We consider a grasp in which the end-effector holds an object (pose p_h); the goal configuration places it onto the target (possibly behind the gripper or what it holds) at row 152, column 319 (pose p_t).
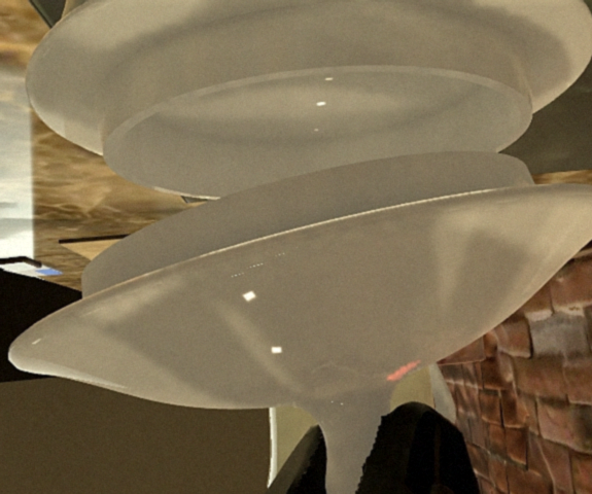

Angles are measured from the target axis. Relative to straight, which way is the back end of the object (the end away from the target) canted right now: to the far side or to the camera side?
Camera side
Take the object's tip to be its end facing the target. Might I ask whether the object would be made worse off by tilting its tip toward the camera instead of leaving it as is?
No
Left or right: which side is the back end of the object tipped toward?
Right
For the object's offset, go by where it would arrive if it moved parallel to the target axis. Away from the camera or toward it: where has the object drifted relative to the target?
Toward it
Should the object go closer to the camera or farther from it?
Farther
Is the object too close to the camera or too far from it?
Too close
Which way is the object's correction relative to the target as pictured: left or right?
Right
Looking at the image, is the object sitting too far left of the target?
Yes
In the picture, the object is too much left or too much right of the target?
Too much left
